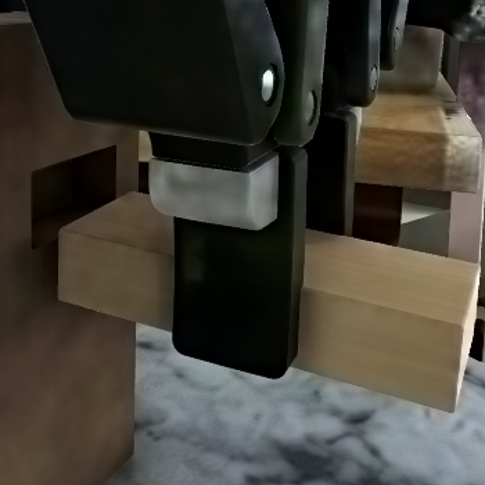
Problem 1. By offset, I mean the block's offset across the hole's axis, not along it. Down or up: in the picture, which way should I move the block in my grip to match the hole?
up
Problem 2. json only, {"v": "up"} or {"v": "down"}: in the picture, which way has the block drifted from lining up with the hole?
{"v": "down"}
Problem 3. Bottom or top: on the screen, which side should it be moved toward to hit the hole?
top
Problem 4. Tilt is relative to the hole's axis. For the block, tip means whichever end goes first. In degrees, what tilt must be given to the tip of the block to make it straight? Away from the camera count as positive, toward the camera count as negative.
+4°
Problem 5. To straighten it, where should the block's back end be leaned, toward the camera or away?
It should be leaned toward the camera.
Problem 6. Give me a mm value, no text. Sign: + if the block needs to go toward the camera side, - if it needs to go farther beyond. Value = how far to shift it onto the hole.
3.5
